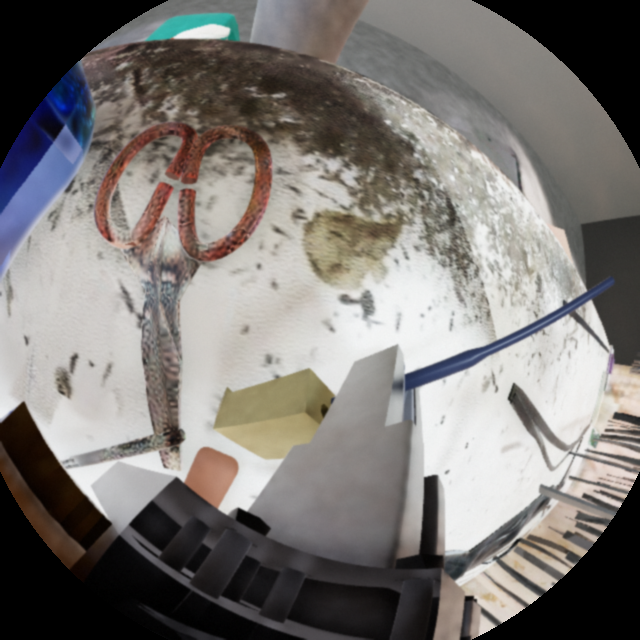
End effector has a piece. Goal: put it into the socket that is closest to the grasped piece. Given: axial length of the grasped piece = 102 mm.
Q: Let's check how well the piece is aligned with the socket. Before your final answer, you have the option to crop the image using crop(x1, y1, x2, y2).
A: crop(290, 360, 390, 460)
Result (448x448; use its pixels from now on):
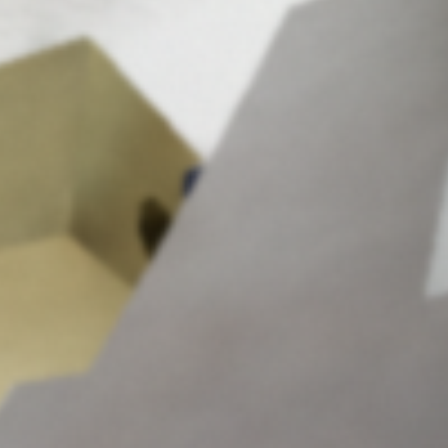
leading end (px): (201, 197)
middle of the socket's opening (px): (158, 234)
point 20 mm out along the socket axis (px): (396, 171)
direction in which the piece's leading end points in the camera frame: [-0.80, 0.39, 0.45]
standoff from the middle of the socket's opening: 5.4 mm
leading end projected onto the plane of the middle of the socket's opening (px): (139, 213)
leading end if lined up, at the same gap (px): (218, 220)
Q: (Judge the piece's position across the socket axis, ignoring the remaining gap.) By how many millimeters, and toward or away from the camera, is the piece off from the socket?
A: 2.2 mm toward the camera.
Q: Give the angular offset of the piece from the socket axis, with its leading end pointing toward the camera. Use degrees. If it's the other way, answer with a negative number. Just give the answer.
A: -7
